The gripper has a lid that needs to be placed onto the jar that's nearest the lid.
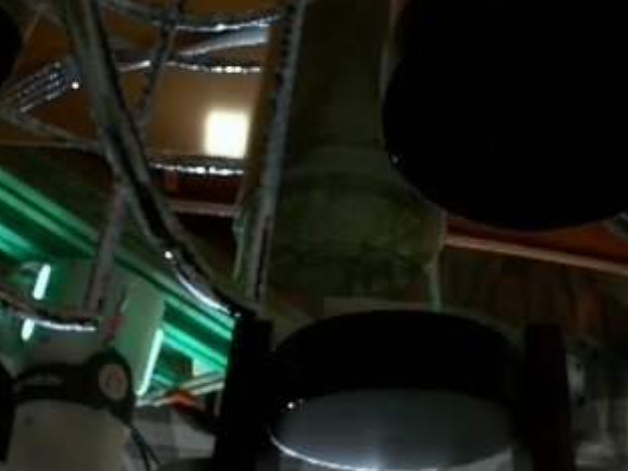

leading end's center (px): [396, 371]
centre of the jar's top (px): [338, 249]
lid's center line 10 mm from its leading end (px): [396, 424]
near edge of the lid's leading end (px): [404, 308]
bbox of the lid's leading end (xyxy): [268, 308, 523, 416]
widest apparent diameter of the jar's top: 186 px
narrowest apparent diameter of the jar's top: 107 px
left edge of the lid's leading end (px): [269, 368]
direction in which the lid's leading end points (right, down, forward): [0.03, -0.92, 0.40]
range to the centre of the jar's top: 14.0 cm
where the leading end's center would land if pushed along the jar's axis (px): [396, 247]
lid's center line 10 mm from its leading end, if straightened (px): [395, 423]

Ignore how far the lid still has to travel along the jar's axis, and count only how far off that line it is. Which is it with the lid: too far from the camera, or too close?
Too close to the camera, 1.5 mm.

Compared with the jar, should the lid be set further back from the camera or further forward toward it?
Further back
